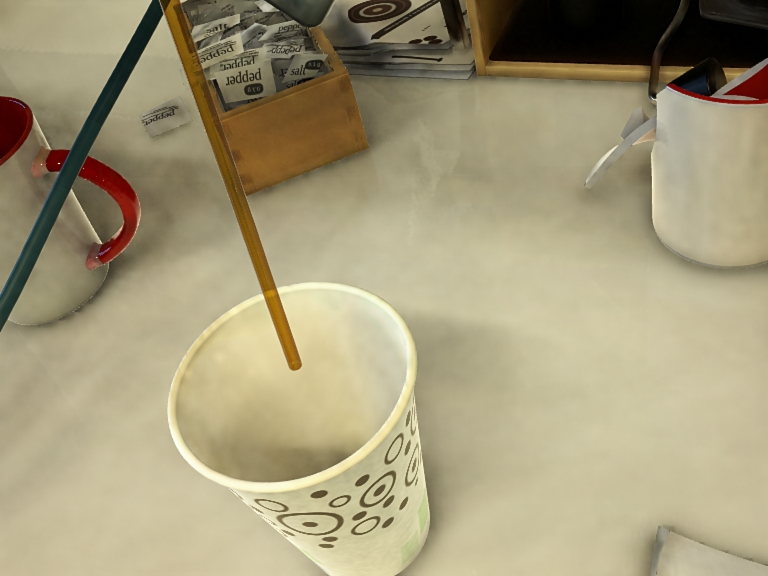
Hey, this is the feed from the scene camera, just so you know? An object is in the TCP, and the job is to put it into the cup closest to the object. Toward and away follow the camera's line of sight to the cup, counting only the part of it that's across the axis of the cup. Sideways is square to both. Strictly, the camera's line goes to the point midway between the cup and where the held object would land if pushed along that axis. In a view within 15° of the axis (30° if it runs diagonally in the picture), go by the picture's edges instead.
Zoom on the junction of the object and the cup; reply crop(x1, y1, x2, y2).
crop(50, 116, 510, 576)
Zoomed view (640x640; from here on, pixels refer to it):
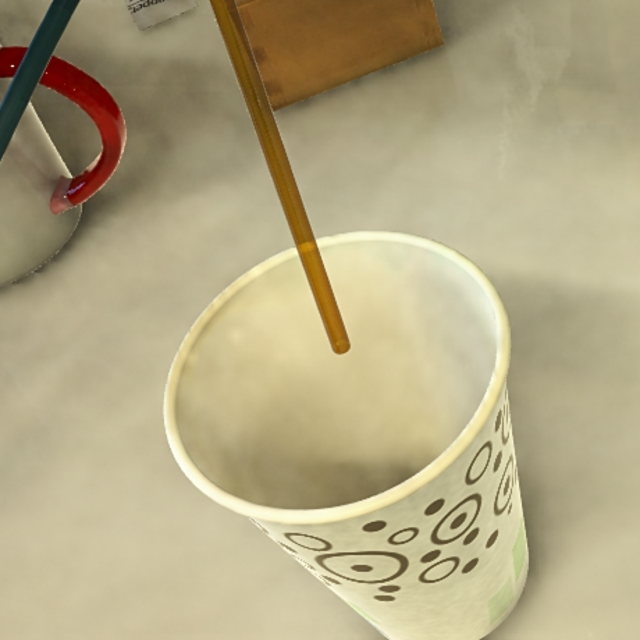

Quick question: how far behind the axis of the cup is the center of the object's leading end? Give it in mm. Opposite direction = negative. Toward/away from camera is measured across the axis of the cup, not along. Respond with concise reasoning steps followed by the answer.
Bottom at (342, 348), cup at (333, 359)
Gap along the axis ≈ 5.7 mm
Pushed straight in, it lands at (348, 362)
Its miss has a component of 9.7 px toward the viewer
Scale that way ≈ 3.04 px/mm
Offset = 9.7 / 3.04 = 3.2 mm
Final answer: -3.2

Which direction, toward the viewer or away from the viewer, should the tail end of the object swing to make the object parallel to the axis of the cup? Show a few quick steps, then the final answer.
Bottom at (342, 348)
50 mm back along its center line: (287, 191)
If it were straight, that would be at (274, 211)
The difference has a component of 13.4 px away from the viewer
At about 3.06 px/mm, that's 13.4 / 3.06 = 4.4 mm
Its tail end leans asin(4.4 / 50) = 5° that way, so its bottom points toward the viewer
Final answer: Toward

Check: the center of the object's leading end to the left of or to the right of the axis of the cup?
Right
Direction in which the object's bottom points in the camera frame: [0.17, 0.75, 0.64]
